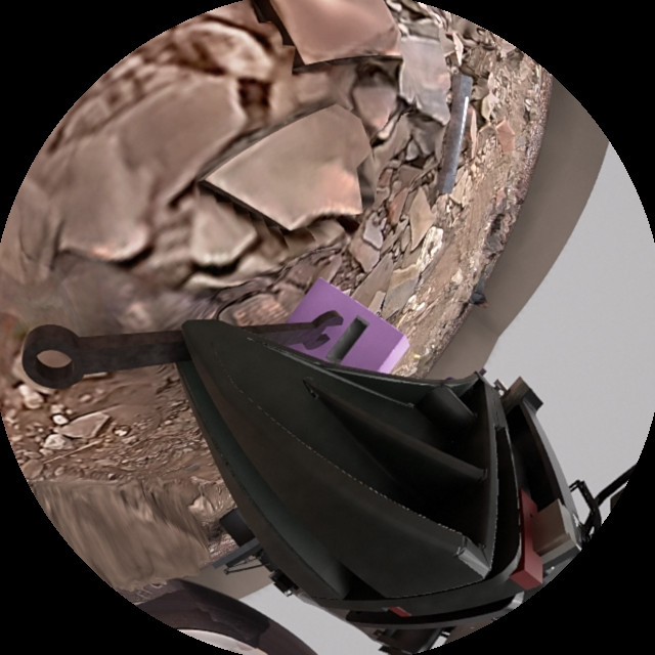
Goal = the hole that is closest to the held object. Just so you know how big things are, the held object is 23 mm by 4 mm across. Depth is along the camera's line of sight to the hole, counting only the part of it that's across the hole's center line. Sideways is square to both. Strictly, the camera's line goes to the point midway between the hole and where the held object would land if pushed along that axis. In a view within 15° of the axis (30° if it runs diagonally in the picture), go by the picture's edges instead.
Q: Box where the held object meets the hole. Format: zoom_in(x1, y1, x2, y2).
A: zoom_in(220, 240, 380, 400)
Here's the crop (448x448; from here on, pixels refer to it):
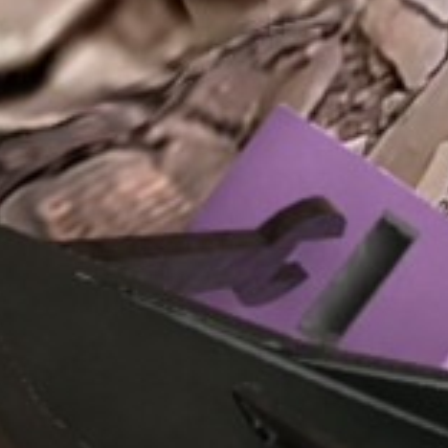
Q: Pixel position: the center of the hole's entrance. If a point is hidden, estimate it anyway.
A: (357, 282)
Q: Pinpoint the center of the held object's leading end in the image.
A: (319, 249)
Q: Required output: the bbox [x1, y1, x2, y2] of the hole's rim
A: [301, 215, 414, 349]
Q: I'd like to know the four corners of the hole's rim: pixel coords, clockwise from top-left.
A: (382, 215), (414, 239), (331, 349), (301, 323)
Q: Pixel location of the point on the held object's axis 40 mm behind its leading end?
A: (159, 267)
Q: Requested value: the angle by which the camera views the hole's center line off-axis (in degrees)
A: 22°
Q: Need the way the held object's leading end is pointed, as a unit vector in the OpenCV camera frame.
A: [0.56, -0.05, 0.83]
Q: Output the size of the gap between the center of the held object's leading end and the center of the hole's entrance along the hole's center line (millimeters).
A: 15.2 mm
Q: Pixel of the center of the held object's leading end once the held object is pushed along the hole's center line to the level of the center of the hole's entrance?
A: (347, 266)
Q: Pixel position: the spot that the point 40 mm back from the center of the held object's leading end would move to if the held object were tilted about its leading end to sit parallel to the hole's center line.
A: (204, 180)
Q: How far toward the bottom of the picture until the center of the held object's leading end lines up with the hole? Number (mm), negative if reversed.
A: 1.7
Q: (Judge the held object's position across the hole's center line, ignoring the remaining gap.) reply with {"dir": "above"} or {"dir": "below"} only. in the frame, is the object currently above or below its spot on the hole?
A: {"dir": "above"}
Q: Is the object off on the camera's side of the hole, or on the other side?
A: the other side
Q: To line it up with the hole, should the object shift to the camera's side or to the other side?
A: the camera's side
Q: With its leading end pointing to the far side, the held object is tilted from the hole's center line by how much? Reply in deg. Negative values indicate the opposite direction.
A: -1
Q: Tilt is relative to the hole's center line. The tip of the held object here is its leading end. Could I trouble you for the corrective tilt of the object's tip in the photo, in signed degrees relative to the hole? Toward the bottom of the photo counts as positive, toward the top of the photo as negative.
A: +19°
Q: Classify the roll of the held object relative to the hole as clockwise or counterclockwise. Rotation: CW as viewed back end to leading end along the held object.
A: Clockwise
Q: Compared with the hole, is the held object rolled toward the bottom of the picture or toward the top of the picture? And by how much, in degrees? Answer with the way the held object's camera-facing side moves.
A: Down, 11°
